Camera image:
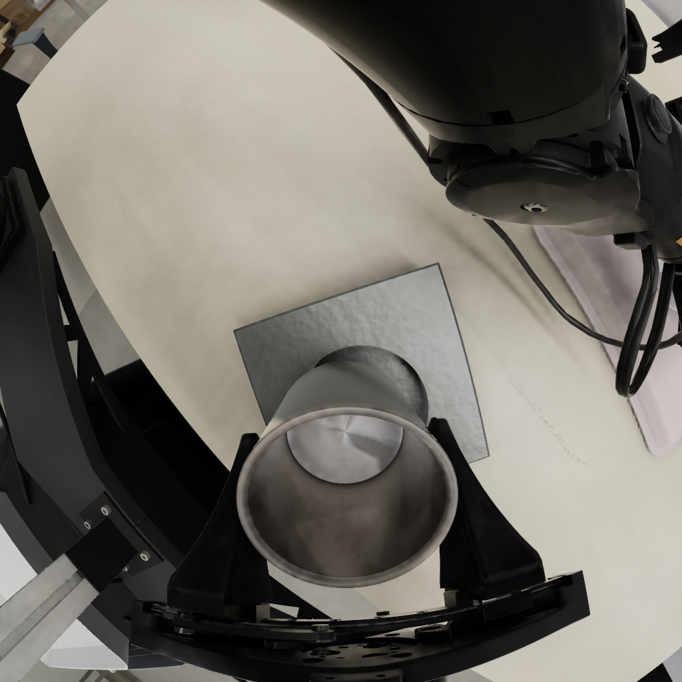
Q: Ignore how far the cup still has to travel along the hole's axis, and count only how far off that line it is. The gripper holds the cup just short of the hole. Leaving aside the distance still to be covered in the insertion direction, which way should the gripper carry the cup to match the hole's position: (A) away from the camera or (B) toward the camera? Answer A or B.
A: B
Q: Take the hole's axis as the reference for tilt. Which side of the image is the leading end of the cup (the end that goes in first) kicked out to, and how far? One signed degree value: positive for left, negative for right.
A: 6°
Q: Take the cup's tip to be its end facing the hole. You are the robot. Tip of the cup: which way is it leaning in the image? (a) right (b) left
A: b
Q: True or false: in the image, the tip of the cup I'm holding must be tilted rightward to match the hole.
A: True
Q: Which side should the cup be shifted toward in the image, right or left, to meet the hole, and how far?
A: Right, 7.3 mm
